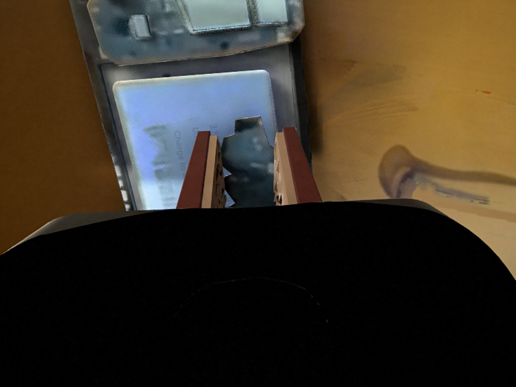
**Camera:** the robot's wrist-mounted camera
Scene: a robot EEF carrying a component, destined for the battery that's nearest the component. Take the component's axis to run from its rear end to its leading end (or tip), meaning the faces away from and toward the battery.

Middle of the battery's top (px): (209, 179)
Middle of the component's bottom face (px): (252, 192)
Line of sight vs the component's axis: 8°
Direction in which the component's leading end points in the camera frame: [-0.03, -0.15, 0.99]
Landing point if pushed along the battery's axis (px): (252, 183)

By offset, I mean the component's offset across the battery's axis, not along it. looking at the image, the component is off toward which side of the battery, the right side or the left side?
the right side

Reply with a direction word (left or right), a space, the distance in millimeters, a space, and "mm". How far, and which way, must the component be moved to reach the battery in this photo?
left 15.7 mm

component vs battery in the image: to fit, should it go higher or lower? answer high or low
high

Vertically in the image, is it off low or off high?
Low

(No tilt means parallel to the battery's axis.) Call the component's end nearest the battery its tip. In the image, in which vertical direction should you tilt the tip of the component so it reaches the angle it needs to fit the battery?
Up

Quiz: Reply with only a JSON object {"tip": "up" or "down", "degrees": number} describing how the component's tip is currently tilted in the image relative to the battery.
{"tip": "down", "degrees": 8}
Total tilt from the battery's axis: 8°
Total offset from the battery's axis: 15.8 mm
